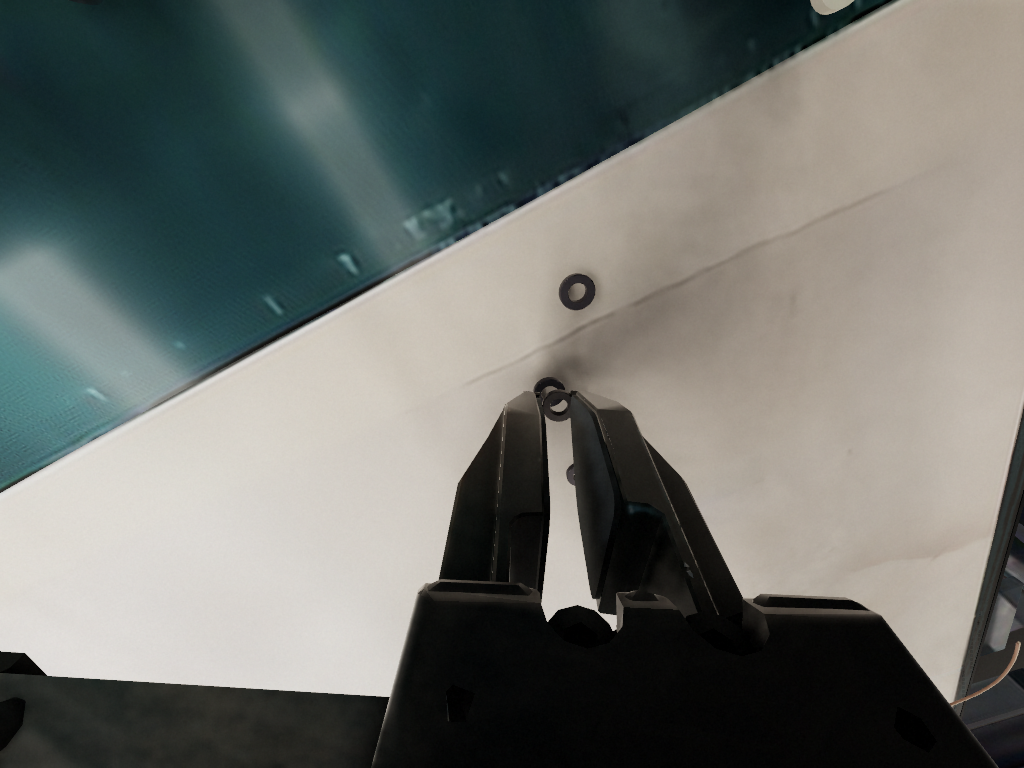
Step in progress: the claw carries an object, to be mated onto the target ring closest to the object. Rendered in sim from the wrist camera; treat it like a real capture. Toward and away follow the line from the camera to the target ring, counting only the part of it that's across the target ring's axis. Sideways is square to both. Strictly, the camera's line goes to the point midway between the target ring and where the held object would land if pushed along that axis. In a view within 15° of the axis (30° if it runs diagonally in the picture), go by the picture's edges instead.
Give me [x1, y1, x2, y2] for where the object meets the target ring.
[510, 340, 610, 440]
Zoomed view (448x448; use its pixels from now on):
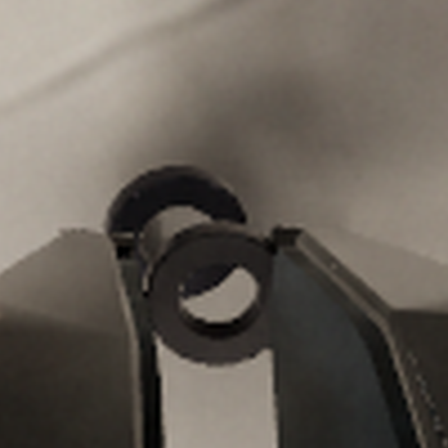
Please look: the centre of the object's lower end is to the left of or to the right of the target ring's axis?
Right
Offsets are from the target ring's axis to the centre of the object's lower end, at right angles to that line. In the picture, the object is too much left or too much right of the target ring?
Too much right
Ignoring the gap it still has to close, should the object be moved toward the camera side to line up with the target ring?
Yes
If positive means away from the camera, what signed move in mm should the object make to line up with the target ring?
-2.1 mm
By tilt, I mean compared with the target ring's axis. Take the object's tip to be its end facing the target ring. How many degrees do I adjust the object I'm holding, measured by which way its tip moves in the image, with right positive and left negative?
-5°
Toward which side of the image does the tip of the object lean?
Right
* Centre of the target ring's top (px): (177, 241)
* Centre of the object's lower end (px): (217, 287)
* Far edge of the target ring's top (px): (200, 298)
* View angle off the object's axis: 25°
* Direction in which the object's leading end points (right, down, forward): [0.04, -0.37, 0.93]
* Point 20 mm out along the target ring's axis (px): (244, 417)
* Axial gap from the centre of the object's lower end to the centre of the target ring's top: 3.6 mm
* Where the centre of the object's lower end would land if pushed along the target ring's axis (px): (206, 259)
